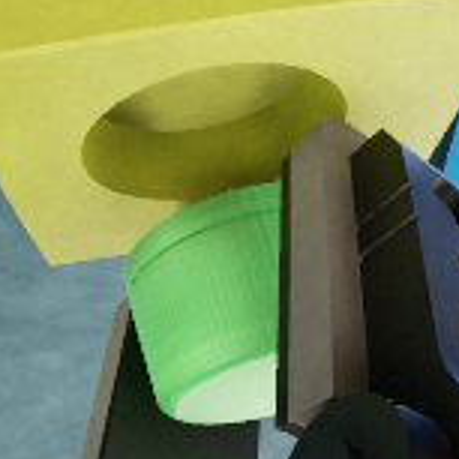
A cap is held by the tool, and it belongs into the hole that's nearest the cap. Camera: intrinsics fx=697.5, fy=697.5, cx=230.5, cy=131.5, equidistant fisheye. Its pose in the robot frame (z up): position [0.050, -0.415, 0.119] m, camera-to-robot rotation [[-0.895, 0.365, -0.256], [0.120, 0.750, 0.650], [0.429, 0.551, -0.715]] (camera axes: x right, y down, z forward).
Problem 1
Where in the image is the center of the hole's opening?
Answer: (216, 142)
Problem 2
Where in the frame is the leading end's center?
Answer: (243, 251)
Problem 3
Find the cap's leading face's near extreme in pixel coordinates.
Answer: (227, 189)
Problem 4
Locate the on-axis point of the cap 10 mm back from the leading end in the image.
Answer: (264, 321)
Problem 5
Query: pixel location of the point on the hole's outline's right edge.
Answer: (346, 112)
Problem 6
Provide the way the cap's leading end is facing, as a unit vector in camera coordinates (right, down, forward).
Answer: [-0.25, -0.76, 0.59]
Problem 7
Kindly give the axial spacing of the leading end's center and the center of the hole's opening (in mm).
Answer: 10 mm
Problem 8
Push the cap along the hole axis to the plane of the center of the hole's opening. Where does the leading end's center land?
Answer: (226, 179)
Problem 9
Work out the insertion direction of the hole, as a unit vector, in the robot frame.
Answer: [-0.25, -0.37, -0.90]
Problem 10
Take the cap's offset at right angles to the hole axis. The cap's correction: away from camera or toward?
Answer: Toward the camera.
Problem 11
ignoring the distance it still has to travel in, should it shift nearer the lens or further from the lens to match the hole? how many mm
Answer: nearer the lens, 11 mm
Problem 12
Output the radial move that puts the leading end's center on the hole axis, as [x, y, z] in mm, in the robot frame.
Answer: [1.7, -10.3, 3.7]
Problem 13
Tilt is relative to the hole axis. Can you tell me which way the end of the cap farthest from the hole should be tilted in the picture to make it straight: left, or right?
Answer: Left
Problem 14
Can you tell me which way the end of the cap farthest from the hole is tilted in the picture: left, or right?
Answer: Right
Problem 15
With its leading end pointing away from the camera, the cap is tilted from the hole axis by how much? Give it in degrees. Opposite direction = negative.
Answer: 9
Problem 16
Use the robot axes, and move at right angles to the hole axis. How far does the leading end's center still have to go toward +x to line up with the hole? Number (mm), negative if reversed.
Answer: 2
